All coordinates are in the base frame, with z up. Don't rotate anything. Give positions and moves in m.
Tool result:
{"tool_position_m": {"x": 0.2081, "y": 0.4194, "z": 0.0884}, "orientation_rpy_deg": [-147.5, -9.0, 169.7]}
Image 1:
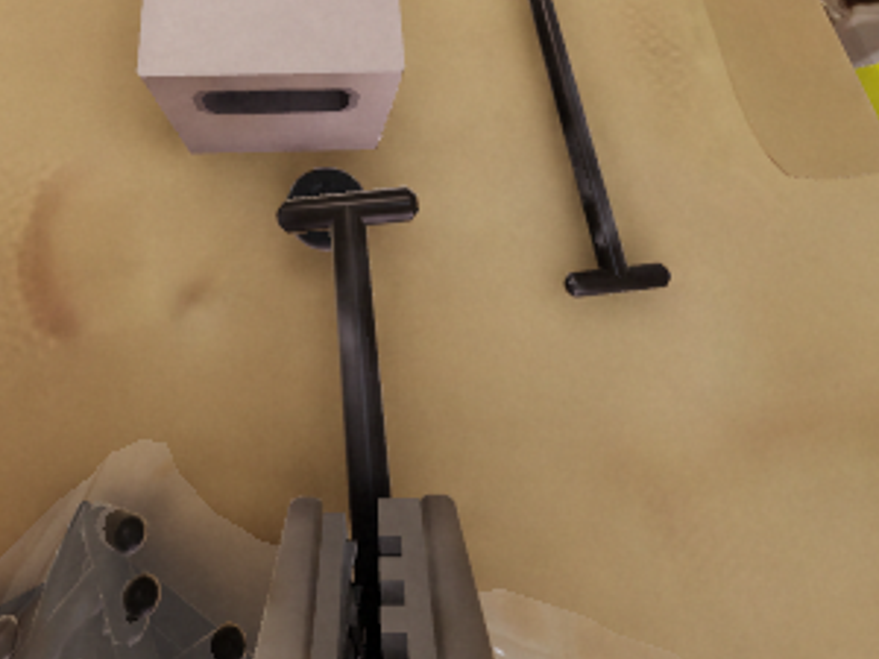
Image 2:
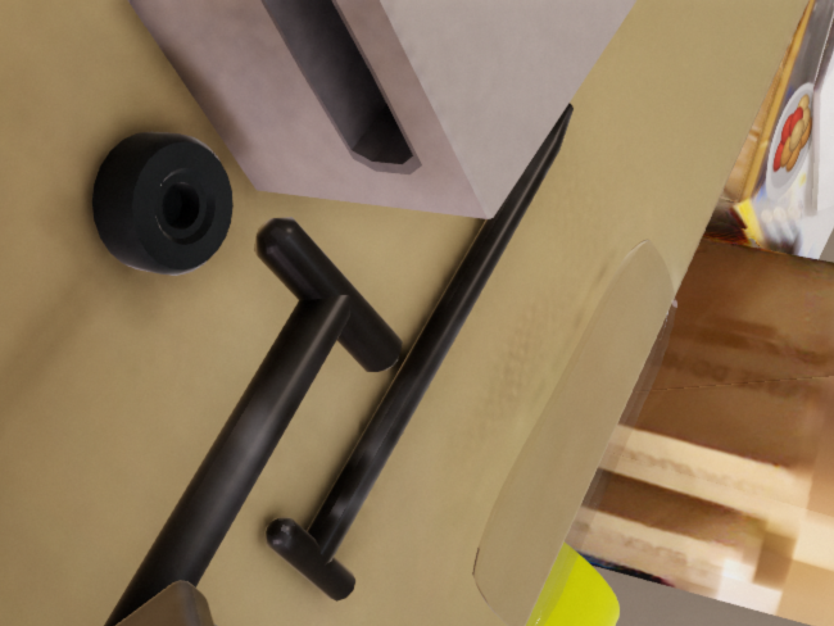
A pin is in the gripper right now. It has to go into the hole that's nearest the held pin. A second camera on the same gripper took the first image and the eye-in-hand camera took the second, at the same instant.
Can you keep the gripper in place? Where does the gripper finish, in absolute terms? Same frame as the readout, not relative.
{"x": 0.2081, "y": 0.4194, "z": 0.0884}
